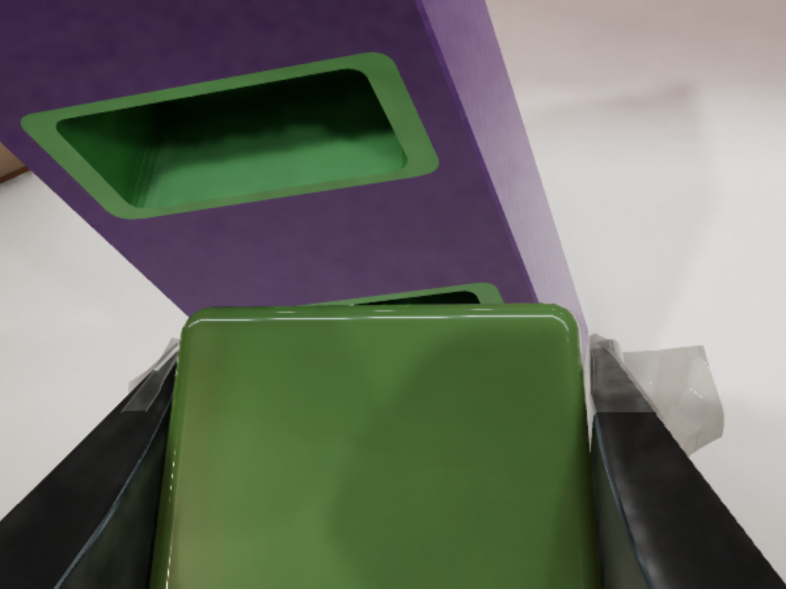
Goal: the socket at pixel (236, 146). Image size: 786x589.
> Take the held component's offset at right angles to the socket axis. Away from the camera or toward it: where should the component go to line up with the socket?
Away from it
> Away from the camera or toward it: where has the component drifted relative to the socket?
Toward it
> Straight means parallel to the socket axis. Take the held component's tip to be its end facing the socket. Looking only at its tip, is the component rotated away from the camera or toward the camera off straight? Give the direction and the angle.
Toward the camera, 13°
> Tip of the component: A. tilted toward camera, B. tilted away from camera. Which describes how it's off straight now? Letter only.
A
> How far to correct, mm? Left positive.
21.9 mm
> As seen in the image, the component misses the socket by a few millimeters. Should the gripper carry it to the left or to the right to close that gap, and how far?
To the left, 21.9 mm
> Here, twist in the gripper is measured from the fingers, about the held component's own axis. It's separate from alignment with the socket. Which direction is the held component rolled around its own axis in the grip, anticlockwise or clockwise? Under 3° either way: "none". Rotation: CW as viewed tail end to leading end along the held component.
none
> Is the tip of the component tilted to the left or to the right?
The tip is tilted to the left.
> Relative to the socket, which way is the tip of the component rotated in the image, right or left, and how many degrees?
Left, 3 degrees
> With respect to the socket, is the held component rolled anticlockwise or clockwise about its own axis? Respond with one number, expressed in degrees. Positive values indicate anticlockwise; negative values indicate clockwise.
-14
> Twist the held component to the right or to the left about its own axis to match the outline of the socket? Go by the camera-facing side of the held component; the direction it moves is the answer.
Left
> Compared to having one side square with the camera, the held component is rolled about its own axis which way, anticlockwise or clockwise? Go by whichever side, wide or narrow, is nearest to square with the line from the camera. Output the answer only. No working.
Anticlockwise
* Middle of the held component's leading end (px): (386, 321)
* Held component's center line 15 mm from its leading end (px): (383, 456)
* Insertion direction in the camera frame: [0.00, -0.76, 0.65]
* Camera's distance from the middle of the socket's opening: 13.1 cm
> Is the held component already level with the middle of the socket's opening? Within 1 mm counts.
No
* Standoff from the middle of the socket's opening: 28.9 mm
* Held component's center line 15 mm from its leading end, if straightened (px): (380, 449)
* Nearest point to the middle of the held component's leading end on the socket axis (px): (202, 334)
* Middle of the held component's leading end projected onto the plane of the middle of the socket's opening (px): (394, 131)
